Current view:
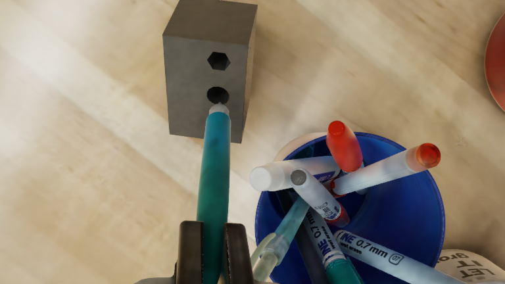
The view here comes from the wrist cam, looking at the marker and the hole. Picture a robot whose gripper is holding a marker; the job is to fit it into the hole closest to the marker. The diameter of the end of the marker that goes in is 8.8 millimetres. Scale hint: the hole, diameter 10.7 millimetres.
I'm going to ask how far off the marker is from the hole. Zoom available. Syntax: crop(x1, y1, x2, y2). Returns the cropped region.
crop(160, 60, 260, 160)
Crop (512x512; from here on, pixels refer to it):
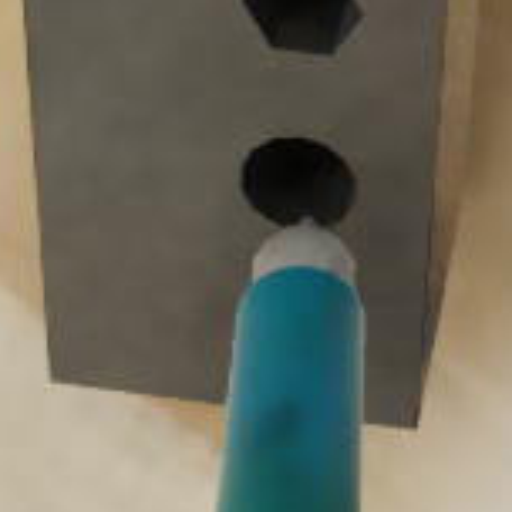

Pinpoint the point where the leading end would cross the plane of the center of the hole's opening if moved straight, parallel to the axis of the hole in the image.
(317, 185)

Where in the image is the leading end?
(307, 220)

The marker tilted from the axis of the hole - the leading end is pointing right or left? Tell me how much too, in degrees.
6.0° left

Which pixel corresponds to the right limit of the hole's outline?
(355, 200)

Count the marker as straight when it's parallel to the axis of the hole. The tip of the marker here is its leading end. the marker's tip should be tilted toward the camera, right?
yes

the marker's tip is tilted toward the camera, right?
no
